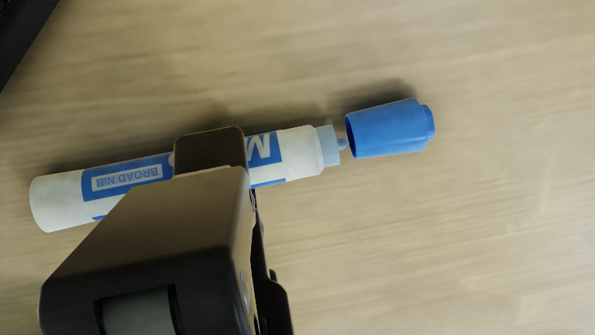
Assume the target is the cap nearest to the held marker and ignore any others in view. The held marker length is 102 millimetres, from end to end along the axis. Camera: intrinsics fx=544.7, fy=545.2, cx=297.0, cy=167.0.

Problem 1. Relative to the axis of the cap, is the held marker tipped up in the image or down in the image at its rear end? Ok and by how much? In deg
0 degrees

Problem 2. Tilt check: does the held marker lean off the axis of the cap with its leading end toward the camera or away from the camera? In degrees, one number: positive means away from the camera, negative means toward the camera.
0

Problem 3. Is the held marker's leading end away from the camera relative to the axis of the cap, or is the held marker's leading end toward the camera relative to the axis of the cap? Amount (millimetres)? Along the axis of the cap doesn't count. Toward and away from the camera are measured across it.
Hard to tell from this view: probably between 3.0 mm toward and 7.0 mm away. A closer look or another angle would help.

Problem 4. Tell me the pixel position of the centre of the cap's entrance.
[350, 136]

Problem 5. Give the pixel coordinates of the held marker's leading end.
[347, 142]

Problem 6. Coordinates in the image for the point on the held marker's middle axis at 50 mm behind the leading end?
[199, 171]

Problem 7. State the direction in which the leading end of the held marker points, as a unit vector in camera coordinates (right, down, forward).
[0.98, -0.20, 0.04]

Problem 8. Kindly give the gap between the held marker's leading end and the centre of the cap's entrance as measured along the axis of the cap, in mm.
1.5 mm

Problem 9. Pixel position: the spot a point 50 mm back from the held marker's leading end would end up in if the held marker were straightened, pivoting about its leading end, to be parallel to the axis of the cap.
[199, 172]

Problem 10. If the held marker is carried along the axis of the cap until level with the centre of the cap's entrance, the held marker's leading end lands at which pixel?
[351, 141]

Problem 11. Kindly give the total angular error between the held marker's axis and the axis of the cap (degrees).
0 degrees
